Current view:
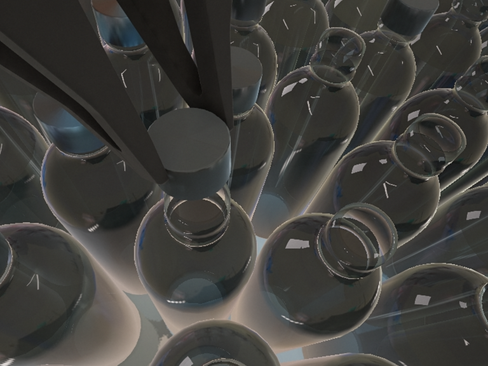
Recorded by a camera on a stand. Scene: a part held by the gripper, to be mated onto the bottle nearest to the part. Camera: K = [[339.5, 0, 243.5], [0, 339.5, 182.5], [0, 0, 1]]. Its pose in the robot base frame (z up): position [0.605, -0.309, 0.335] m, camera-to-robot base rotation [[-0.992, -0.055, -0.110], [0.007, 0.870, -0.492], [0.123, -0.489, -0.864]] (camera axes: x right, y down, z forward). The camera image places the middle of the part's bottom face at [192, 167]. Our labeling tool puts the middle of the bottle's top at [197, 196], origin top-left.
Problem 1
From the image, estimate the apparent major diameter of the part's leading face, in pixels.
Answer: 77 px
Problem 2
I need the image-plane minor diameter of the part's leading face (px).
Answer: 61 px
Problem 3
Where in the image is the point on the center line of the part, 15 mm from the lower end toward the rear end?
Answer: [188, 141]
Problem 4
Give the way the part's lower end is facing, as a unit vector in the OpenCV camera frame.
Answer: [-0.02, 0.55, 0.84]
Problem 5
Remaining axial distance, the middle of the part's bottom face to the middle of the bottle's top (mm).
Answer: 5.1 mm
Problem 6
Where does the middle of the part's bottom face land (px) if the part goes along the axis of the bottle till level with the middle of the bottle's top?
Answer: [193, 174]
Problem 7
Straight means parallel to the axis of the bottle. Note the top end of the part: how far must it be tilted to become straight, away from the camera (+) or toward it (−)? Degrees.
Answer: -4°
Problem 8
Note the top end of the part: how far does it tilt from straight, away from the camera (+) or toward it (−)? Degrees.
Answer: 4°
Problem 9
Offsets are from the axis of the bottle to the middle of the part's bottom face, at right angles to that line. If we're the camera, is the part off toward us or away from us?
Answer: away from us
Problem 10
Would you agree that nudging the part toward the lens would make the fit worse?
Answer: No
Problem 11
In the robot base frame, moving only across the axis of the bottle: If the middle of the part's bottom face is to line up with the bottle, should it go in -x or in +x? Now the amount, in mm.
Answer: -x, 2.3 mm
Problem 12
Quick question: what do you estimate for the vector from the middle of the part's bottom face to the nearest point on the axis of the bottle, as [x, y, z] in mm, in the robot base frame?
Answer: [-2.3, 9.2, 0.0]
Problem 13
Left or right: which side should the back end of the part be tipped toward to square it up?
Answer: Right
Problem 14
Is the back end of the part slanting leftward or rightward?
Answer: It slants leftward.
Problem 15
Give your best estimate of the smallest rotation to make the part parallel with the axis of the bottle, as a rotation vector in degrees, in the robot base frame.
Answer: [-4, -6, 0]
